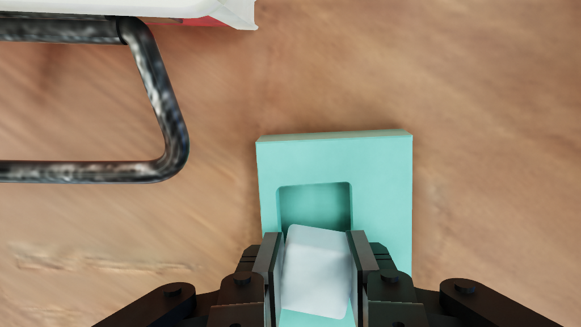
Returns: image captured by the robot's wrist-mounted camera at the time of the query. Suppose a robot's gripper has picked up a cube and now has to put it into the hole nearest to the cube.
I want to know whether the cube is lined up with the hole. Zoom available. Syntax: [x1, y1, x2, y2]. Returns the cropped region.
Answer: [190, 77, 440, 327]
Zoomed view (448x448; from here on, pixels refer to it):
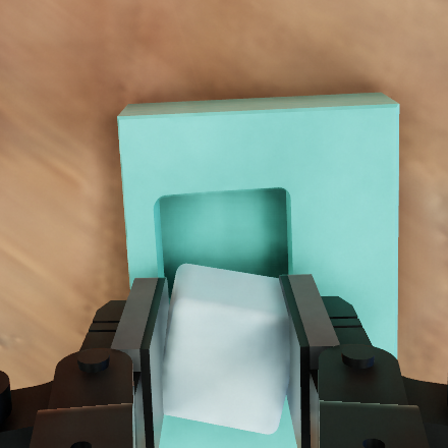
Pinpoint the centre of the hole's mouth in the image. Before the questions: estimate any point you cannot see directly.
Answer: [224, 258]
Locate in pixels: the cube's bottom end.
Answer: [223, 322]
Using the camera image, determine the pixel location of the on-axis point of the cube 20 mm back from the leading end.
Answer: [223, 366]
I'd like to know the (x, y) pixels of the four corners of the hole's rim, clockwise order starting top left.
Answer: [152, 192], [291, 187], [294, 321], [160, 325]
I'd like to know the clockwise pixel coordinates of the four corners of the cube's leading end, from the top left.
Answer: [179, 255], [292, 279], [266, 387], [156, 364]
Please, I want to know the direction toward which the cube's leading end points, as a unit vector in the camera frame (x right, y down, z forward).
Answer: [0.05, -0.20, 0.98]
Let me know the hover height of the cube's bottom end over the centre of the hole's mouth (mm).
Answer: 4.4 mm
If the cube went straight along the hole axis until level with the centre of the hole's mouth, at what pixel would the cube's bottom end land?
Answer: [223, 313]
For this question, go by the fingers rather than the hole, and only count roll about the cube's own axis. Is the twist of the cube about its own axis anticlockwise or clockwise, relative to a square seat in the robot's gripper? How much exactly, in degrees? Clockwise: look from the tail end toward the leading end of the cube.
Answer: Clockwise, 14°
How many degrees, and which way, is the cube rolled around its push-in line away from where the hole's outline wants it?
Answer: 14° clockwise.
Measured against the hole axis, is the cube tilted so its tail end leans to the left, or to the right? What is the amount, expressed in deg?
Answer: 0°
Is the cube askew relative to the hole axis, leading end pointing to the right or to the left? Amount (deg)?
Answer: 0°
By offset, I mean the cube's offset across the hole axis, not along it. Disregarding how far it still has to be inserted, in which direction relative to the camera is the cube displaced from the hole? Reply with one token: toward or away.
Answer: away
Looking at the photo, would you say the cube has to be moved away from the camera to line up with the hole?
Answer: No
